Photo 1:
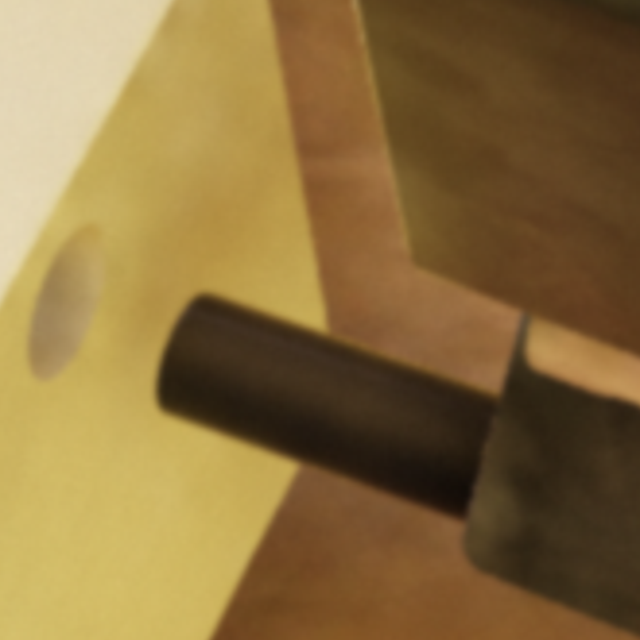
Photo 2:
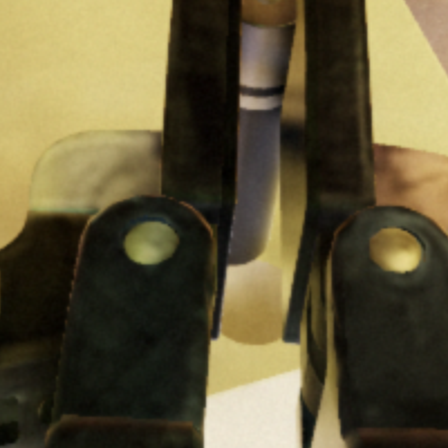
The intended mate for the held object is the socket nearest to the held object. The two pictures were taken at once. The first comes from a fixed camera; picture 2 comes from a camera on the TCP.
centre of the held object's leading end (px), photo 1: [180, 350]
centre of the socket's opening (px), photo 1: [67, 303]
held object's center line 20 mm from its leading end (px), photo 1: [420, 436]
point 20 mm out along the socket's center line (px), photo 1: [306, 384]
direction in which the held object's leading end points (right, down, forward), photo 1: [-0.90, -0.33, 0.29]
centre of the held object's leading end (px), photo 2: [229, 235]
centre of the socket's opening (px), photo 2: [252, 301]
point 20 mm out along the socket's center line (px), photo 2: [273, 209]
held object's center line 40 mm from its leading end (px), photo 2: [264, 14]
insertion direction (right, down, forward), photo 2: [-0.17, 0.67, 0.72]
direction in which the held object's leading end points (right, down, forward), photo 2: [-0.15, 0.70, 0.70]
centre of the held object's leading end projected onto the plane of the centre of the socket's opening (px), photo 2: [222, 270]
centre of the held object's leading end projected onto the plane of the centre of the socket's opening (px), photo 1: [90, 320]

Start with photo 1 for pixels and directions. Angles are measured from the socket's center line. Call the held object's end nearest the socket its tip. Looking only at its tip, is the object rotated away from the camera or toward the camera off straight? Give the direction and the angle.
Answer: Toward the camera, 2°

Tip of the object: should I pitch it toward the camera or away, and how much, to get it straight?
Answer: Away, 2°

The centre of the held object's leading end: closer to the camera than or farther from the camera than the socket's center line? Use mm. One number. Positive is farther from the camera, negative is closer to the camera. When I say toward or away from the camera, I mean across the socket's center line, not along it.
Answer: 6

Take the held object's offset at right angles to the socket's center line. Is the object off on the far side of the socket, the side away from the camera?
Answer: Yes
